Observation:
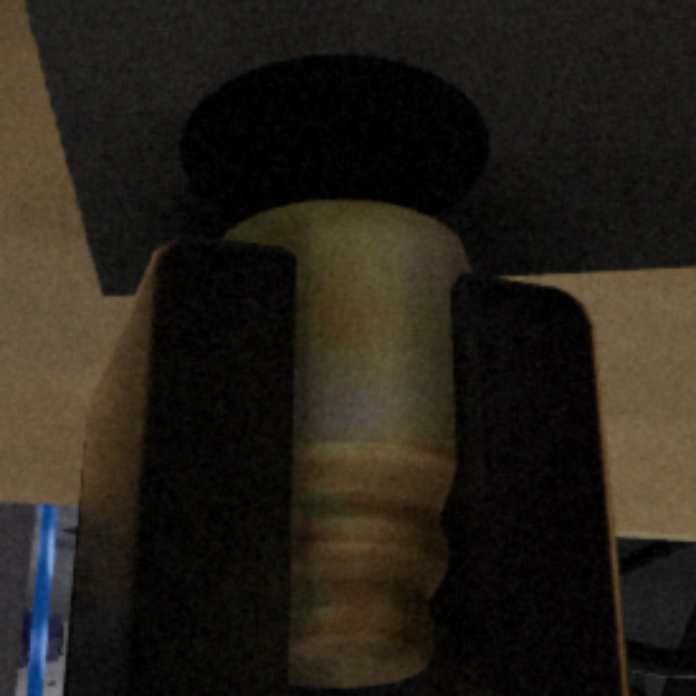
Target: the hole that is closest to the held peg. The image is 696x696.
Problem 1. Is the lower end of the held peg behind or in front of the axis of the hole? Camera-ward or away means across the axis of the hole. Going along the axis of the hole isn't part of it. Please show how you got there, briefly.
Leading end at (340, 252), hole at (335, 151)
Gap along the axis ≈ 3.1 mm
Pushed straight in, it lands at (339, 202)
Its miss has a component of 51.2 px away from the viewer
Scale that way ≈ 11.09 px/mm
Offset = 51.2 / 11.09 = 4.6 mm
Final answer: Behind
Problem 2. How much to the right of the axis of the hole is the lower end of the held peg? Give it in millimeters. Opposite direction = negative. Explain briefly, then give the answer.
Leading end at (340, 252), hole at (335, 151)
Gap along the axis ≈ 3.1 mm
Pushed straight in, it lands at (339, 202)
Its miss has a component of 3.6 px to the right
Scale that way ≈ 19.04 px/mm
Offset = 3.6 / 19.04 = 0.2 mm
Final answer: 0.2
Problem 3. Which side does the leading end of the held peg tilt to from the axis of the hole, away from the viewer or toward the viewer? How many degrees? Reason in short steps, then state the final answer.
Leading end at (340, 252)
20 mm back along its center line: (339, 650)
If it were straight, that would be at (345, 628)
The difference has a component of 25.2 px away from the viewer
At about 9.17 px/mm, that's 25.2 / 9.17 = 2.7 mm
Its rear end leans asin(2.7 / 20) = 8° that way, so its leading end points toward the viewer
Final answer: Toward, 8°
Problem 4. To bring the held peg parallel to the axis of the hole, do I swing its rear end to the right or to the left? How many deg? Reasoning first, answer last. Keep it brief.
Leading end at (340, 252)
20 mm back along its center line: (339, 650)
If it were straight, that would be at (345, 628)
The difference has a component of 5.7 px to the left
At about 21.79 px/mm, that's 5.7 / 21.79 = 0.3 mm
Its rear end leans asin(0.3 / 20) = 1° that way, so its leading end points to the right
Final answer: Right, 1°
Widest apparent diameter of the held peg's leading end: 261 px
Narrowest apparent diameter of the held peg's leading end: 113 px
